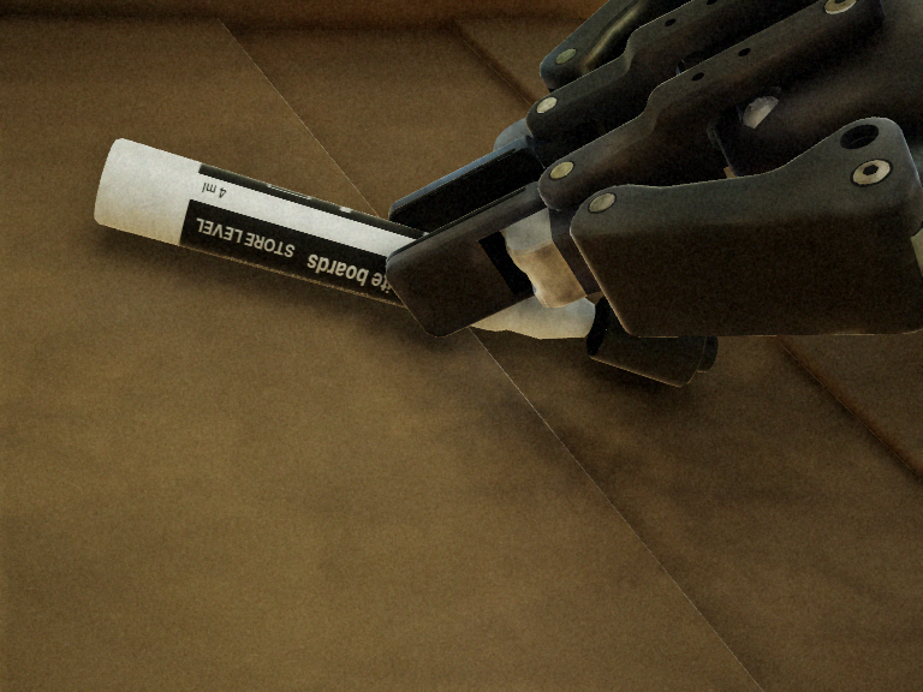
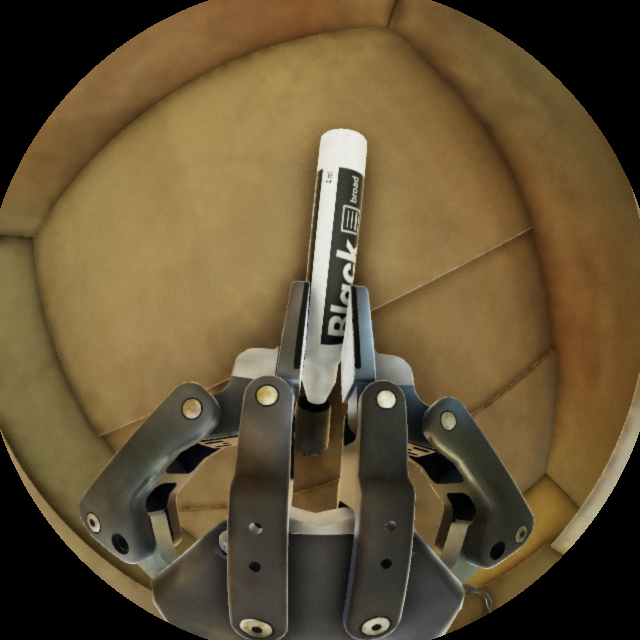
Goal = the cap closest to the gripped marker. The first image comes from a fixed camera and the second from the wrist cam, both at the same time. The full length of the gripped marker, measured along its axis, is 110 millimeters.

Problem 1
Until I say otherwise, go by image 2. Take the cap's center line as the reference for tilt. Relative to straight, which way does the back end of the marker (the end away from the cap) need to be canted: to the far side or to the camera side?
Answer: Far side
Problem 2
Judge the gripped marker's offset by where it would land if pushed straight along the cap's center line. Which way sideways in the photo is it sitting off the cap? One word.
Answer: right
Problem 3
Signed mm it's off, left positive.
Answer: -0.9 mm
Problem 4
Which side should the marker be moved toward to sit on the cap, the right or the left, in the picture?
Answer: left
